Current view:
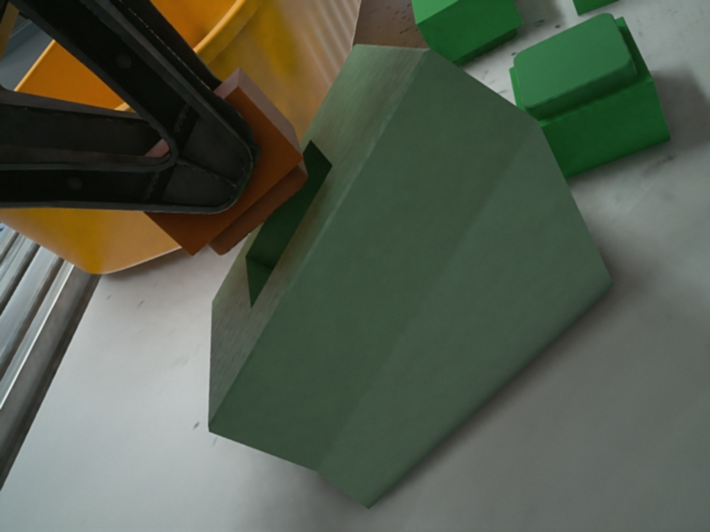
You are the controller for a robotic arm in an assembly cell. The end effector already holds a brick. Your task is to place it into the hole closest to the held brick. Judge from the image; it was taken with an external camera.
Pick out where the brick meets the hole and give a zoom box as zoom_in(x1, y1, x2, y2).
zoom_in(150, 40, 450, 340)
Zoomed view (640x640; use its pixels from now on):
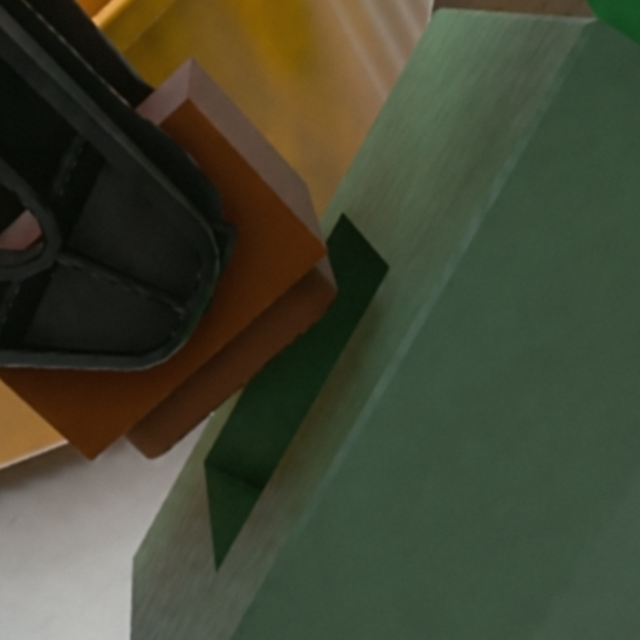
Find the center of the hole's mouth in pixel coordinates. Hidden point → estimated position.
x=284, y=377
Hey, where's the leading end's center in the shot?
x=241, y=345
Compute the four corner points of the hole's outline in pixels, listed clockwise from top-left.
x=342, y=211, x=390, y=267, x=215, y=574, x=203, y=461
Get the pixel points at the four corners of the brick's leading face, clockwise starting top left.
x=156, y=383, x=322, y=236, x=342, y=300, x=147, y=471
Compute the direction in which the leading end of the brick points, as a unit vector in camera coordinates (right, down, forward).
[0.63, 0.66, 0.40]
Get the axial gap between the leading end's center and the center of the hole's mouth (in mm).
4.4
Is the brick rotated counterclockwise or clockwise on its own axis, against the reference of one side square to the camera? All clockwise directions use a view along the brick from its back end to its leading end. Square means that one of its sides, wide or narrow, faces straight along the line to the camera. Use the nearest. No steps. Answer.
clockwise
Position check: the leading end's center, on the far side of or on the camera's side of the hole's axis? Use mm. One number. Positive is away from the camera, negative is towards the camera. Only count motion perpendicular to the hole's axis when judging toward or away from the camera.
7.1
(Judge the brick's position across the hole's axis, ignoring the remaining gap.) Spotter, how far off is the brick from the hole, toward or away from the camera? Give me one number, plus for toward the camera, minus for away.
-7.1 mm
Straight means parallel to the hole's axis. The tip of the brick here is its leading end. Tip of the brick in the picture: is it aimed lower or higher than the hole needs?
lower
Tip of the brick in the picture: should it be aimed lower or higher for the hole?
higher
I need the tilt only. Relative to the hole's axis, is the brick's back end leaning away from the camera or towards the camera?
towards
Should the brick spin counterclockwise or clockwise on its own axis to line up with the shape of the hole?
counterclockwise
